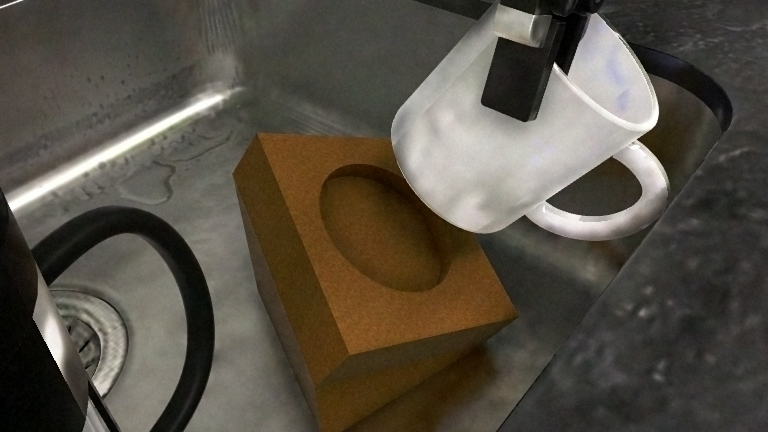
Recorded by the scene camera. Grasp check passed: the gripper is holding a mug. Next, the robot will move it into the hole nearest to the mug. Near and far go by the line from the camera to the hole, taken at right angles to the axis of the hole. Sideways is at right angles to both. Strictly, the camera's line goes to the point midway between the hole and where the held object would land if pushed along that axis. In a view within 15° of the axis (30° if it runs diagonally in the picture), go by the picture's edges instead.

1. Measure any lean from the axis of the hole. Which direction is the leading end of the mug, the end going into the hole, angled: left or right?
left
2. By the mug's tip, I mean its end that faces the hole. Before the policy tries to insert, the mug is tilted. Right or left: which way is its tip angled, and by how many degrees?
Left, 5 degrees
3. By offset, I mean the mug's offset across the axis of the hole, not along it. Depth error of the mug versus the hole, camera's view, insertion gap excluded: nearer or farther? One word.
farther
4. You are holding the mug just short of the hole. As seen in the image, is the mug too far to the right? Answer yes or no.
Yes
